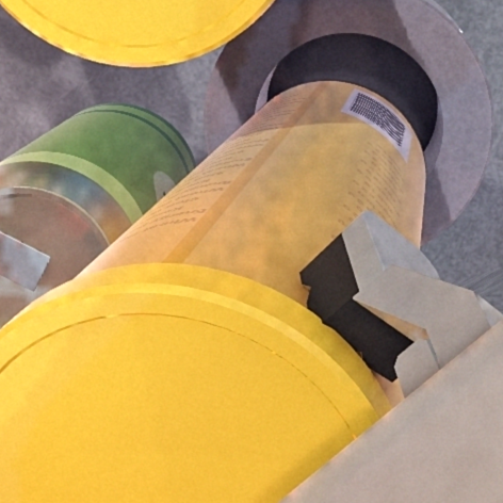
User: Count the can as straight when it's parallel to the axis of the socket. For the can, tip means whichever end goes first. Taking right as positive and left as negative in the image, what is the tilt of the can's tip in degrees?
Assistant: 4°
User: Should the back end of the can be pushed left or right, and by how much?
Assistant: Right, 4°
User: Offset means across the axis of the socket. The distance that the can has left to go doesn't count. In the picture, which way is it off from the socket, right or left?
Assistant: left
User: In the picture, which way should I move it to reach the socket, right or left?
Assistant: right
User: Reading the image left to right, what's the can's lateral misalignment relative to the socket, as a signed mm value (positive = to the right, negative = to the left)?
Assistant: -5.3 mm
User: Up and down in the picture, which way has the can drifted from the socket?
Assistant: Down
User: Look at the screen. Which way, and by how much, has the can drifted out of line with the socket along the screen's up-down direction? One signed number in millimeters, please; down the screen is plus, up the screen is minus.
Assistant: +11.1 mm
